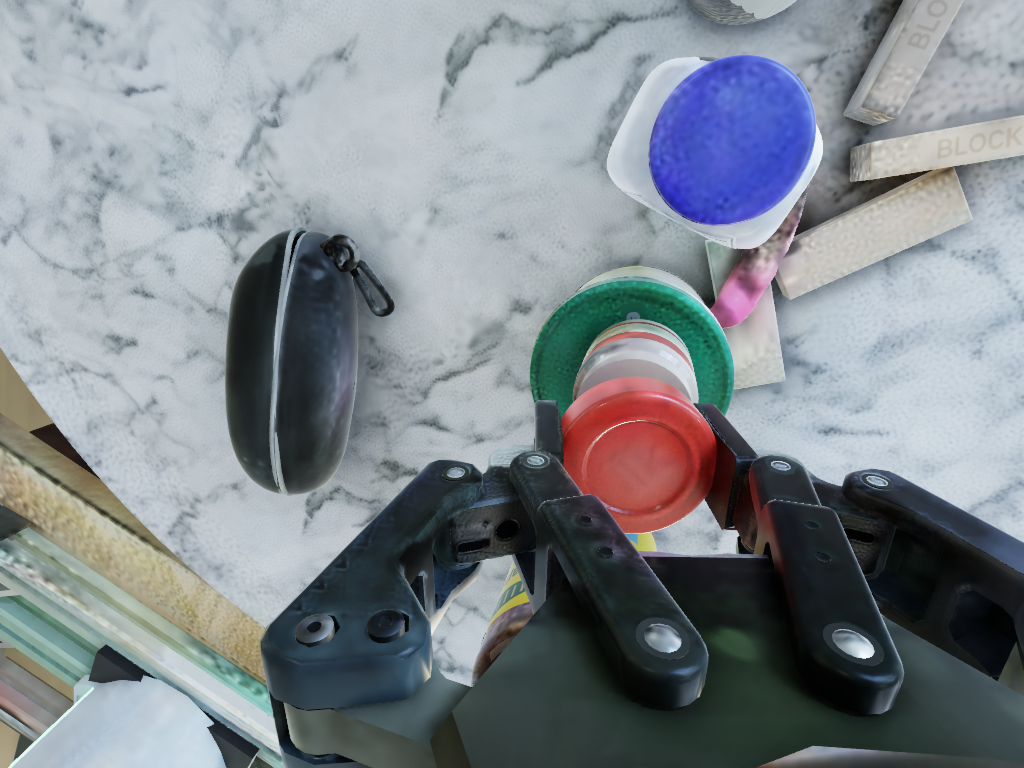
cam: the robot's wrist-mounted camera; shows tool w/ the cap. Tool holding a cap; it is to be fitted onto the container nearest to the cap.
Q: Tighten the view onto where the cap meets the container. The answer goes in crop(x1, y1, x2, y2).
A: crop(560, 290, 820, 550)
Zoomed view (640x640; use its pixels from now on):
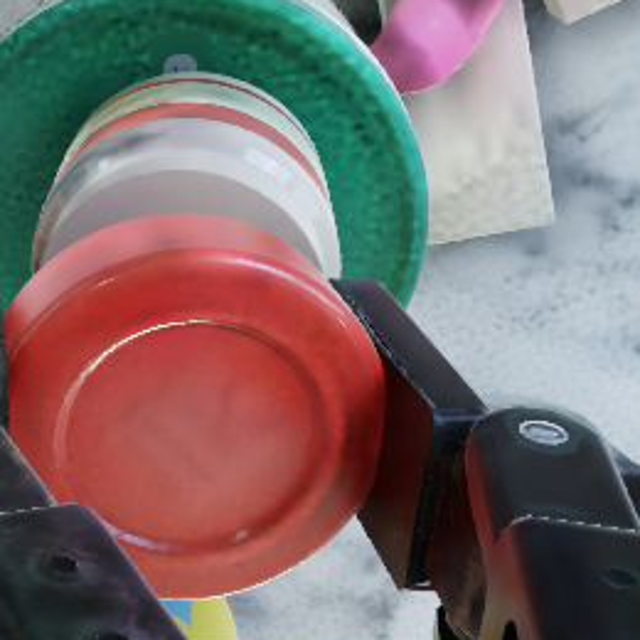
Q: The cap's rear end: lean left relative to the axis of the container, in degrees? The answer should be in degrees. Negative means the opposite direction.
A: -12
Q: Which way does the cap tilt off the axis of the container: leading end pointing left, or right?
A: Left
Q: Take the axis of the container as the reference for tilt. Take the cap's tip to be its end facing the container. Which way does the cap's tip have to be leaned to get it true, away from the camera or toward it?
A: Away
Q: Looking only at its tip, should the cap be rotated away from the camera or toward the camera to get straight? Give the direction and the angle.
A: Away from the camera, 2°
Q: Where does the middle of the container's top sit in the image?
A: (177, 307)
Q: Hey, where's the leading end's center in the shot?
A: (169, 383)
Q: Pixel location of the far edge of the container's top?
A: (165, 437)
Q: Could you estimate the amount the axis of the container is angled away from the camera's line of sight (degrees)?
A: 21°
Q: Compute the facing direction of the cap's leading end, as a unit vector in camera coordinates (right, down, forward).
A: [0.03, -0.35, 0.93]
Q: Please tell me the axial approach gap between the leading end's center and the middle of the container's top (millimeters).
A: 25.8 mm
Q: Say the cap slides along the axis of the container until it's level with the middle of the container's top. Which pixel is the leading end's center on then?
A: (177, 305)
